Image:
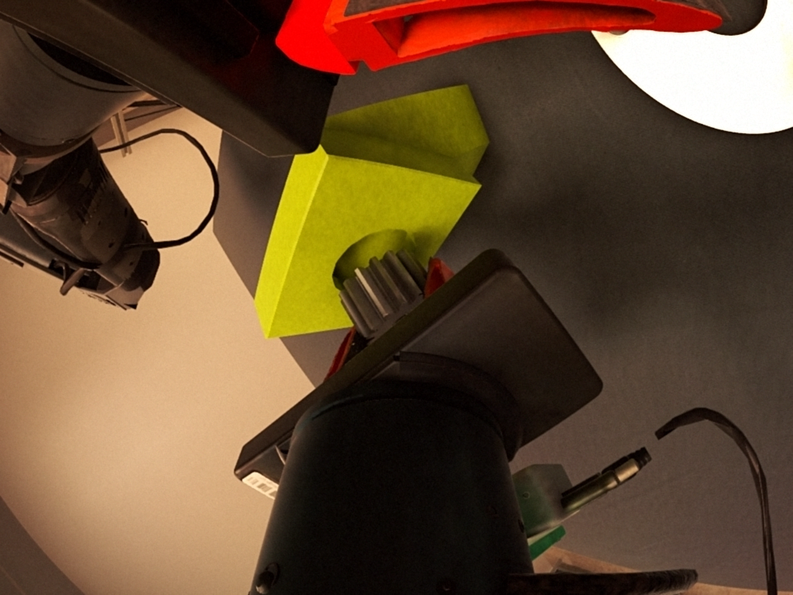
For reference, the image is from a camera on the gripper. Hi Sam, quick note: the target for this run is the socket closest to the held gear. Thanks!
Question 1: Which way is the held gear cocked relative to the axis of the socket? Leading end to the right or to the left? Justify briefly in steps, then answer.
Leading end at (377, 278)
20 mm back along its center line: (398, 311)
If it were straight, that would be at (396, 310)
The difference has a component of 2.0 px to the right
At about 2.17 px/mm, that's 2.0 / 2.17 = 0.9 mm
Its back end leans asin(0.9 / 20) = 3° that way, so its leading end points to the left
=> Left
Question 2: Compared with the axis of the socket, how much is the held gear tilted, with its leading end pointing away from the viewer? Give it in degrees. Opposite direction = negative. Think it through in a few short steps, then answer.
If it were straight, the held gear would be seen about 58° from end-on
It's seen about 64° from end-on
Its back end leans 64 - 58 = 6° away from the viewer, so its leading end points toward the viewer
=> -6
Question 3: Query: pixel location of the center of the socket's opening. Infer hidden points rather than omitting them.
(375, 264)
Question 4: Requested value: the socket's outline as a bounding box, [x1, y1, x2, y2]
[332, 228, 416, 294]
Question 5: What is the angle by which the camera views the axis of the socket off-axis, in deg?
55 degrees
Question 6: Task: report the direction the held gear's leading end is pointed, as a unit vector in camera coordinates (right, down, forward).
[-0.52, -0.77, 0.37]
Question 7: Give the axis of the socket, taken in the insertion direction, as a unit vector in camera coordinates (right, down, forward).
[-0.45, -0.76, 0.47]
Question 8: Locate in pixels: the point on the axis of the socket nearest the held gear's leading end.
(382, 276)
